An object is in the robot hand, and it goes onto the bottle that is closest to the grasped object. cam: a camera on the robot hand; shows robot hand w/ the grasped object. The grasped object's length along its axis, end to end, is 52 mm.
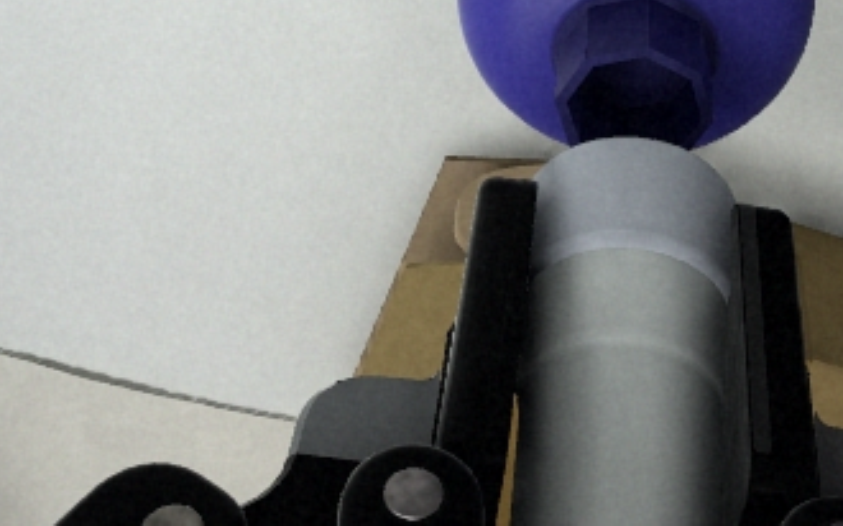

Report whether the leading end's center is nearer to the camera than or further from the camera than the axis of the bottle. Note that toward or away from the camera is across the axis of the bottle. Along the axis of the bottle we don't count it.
further

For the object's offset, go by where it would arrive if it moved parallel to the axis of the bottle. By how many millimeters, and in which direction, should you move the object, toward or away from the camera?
3.0 mm toward the camera

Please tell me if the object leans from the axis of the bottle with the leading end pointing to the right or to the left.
right

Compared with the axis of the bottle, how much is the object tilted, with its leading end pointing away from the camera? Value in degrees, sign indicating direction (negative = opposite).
-5

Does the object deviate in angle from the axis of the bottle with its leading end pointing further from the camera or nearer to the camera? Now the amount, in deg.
nearer, 5°

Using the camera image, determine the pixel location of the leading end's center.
[629, 211]

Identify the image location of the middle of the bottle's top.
[634, 111]

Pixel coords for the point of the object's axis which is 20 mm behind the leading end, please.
[622, 355]

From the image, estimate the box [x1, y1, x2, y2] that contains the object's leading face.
[522, 134, 737, 282]

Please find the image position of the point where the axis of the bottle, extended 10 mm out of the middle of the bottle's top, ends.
[633, 165]

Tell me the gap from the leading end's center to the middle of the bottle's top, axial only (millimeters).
14.7 mm

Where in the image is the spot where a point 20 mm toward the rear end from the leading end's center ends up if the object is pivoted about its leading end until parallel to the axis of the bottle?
[627, 343]

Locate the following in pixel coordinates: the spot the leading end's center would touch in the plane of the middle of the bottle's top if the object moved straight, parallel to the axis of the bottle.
[631, 130]

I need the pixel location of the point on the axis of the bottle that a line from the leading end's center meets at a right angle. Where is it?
[633, 192]
